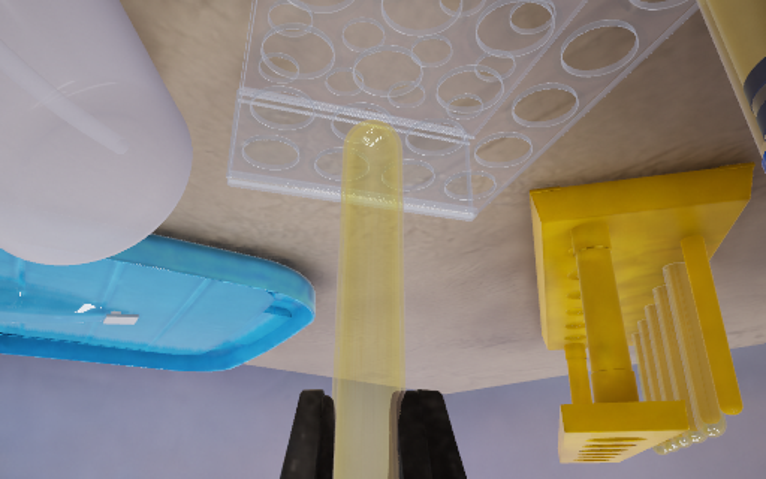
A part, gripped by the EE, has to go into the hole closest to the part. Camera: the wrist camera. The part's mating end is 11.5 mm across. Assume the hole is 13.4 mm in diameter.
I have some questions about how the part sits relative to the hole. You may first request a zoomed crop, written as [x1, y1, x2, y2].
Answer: [230, 20, 620, 410]
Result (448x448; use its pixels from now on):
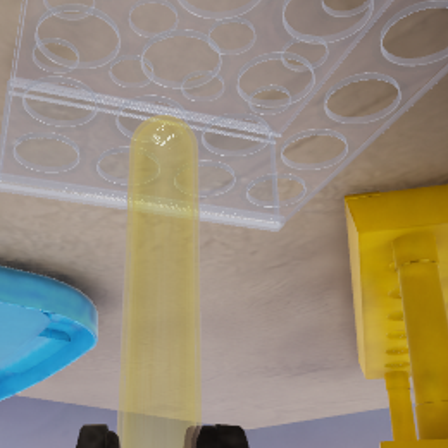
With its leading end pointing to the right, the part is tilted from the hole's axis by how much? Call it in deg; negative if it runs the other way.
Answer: 0.3
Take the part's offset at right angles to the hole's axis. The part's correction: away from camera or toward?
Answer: Toward the camera.
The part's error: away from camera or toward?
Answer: Away from the camera.
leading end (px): (164, 121)
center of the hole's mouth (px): (181, 63)
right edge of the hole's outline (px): (220, 64)
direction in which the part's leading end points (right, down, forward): [0.01, -0.91, 0.42]
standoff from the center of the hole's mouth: 11 mm
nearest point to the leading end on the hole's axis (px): (181, 114)
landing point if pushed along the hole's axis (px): (164, 71)
